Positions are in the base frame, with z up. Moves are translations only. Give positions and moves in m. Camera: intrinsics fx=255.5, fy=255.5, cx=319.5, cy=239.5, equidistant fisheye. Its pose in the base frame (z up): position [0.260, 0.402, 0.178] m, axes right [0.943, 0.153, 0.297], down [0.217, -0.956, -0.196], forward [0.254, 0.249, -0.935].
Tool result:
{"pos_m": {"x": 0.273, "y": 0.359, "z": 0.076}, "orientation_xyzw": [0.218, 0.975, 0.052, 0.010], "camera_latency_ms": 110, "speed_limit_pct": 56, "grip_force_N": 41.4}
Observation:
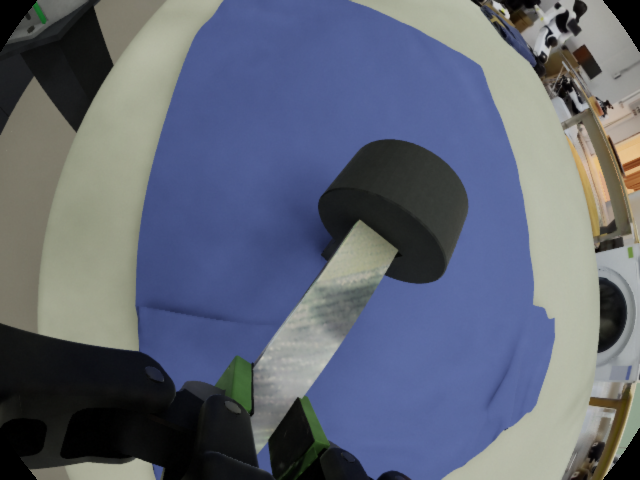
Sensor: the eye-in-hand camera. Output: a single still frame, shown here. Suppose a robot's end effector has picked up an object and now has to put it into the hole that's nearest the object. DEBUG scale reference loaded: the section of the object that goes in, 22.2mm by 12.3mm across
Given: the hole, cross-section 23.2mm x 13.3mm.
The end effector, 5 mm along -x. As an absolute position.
{"x": 0.268, "y": 0.359, "z": 0.076}
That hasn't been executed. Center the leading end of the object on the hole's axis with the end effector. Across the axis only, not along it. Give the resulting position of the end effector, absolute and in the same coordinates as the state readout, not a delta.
{"x": 0.276, "y": 0.358, "z": 0.074}
